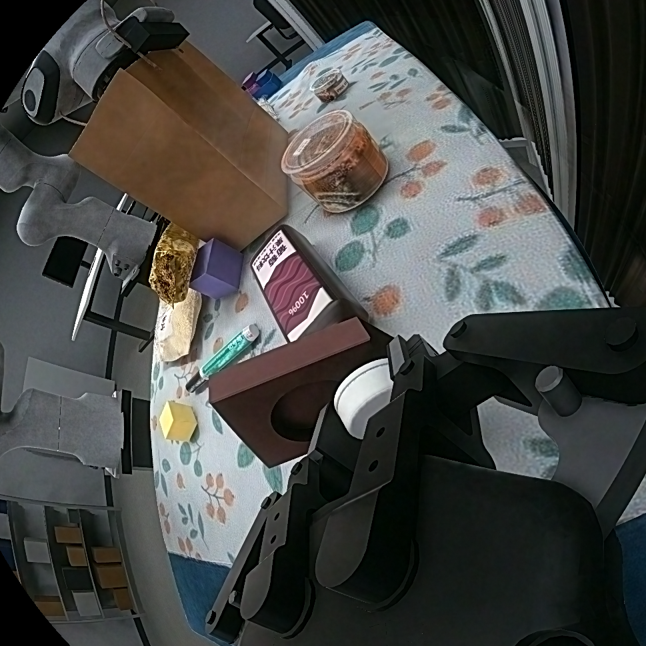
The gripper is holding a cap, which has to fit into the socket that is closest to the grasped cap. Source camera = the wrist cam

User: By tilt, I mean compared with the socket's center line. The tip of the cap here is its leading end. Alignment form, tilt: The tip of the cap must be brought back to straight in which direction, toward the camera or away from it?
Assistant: The tip must be brought back 4° away from the camera.
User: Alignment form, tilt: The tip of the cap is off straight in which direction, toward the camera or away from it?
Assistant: The tip is off straight by 4° toward the camera.
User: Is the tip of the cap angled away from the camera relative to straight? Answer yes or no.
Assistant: no
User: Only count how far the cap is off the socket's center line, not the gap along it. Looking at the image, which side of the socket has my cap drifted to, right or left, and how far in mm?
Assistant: Right, 29 mm
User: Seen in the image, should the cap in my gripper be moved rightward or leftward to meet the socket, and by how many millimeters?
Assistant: Leftward, 29 mm
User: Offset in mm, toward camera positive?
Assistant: 9 mm
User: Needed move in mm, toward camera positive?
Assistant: -9 mm
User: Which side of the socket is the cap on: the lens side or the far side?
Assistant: the lens side
